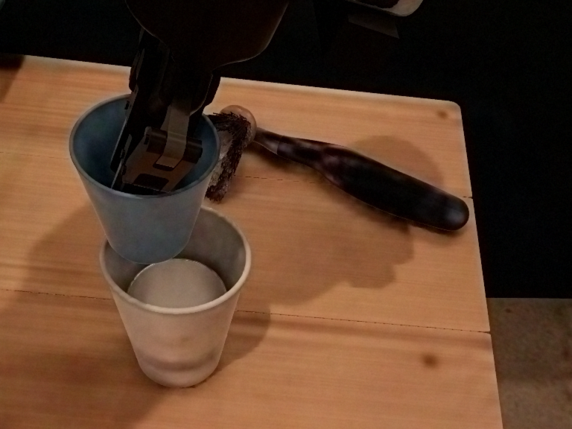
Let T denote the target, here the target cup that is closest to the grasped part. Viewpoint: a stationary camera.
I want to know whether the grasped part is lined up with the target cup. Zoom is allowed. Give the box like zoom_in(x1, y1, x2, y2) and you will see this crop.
zoom_in(20, 60, 330, 370)
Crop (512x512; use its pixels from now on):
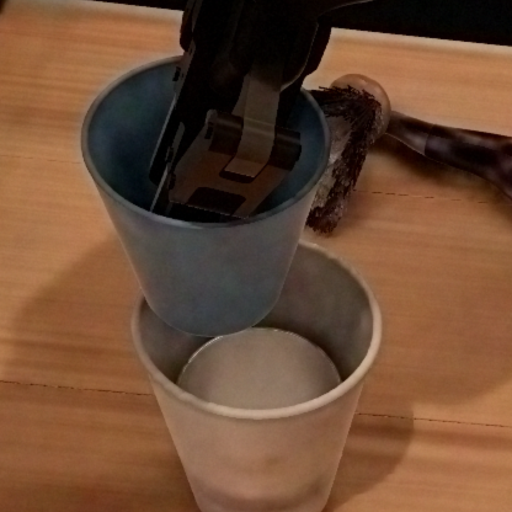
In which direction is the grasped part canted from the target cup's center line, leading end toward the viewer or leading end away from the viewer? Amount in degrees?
3° away
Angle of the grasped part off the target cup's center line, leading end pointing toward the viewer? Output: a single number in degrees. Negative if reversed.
-3
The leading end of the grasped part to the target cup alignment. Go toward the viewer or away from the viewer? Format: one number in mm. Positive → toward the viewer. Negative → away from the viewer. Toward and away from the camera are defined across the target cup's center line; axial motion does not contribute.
12.0
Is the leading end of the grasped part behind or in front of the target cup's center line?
behind
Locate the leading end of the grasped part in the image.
(212,285)
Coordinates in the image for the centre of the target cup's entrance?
(257,319)
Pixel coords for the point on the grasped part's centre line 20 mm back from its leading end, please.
(211,251)
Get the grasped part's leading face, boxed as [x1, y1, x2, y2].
[144, 235, 279, 338]
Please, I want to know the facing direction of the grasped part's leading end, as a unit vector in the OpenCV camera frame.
[-0.10, 0.65, 0.75]
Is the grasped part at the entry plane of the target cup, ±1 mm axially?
no
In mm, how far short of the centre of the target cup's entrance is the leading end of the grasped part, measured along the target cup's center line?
6.5 mm
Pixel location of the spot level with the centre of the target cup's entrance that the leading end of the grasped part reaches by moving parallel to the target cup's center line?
(213,296)
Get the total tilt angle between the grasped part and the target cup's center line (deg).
3
